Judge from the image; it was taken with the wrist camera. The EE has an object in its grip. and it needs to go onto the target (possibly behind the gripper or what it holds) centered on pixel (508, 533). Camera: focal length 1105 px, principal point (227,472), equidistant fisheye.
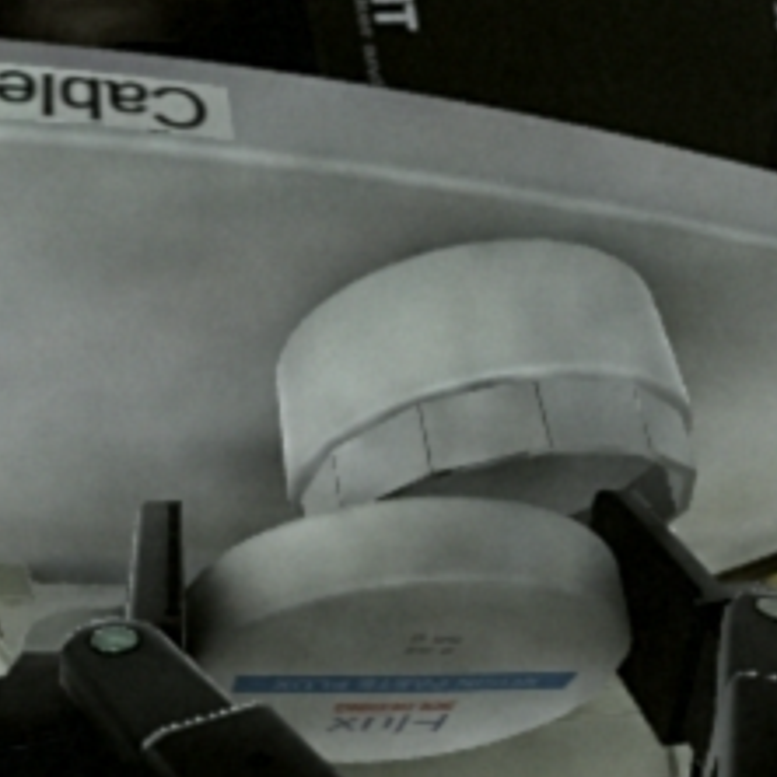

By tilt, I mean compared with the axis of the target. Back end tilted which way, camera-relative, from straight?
Toward the camera.

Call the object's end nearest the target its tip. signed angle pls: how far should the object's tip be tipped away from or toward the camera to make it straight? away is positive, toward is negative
-9°

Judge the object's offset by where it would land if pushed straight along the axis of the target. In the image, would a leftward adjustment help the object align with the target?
No
